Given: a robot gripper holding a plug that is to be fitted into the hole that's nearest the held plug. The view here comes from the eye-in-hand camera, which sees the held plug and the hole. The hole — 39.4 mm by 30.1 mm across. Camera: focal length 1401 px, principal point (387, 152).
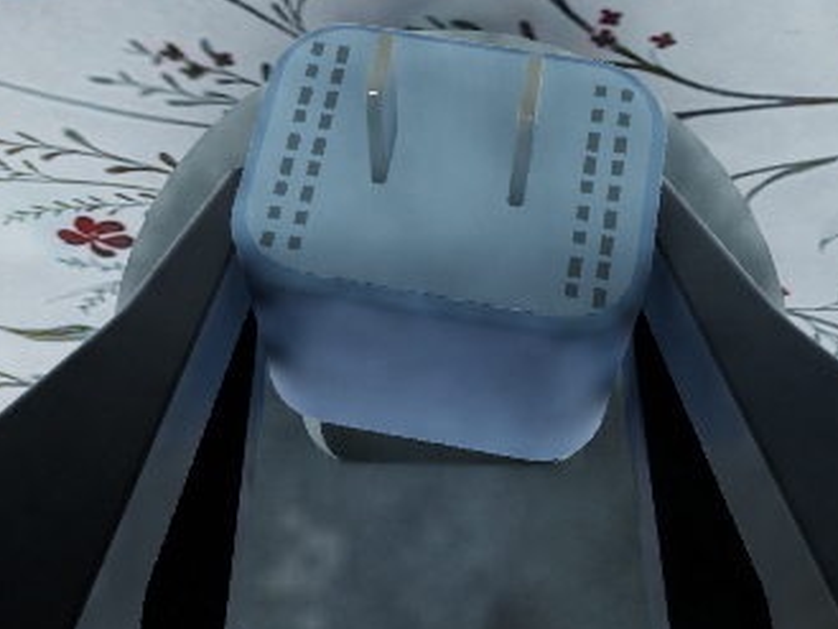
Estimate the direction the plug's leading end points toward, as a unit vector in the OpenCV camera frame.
[0.02, 0.49, 0.87]

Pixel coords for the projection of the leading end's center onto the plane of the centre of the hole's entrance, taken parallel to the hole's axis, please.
(445, 352)

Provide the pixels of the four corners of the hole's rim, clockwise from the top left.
(306, 240), (591, 243), (596, 466), (299, 462)

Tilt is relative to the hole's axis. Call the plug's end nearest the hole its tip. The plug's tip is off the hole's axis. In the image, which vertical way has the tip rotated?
Down

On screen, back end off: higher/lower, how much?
Higher, 14°

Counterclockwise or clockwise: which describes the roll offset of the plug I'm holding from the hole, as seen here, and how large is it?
Clockwise, 10°.

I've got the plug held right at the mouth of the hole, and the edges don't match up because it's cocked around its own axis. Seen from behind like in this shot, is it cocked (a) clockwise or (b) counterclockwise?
a

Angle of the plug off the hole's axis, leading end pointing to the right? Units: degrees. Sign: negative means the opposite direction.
-1

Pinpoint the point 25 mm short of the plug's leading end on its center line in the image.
(449, 231)

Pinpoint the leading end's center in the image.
(446, 325)
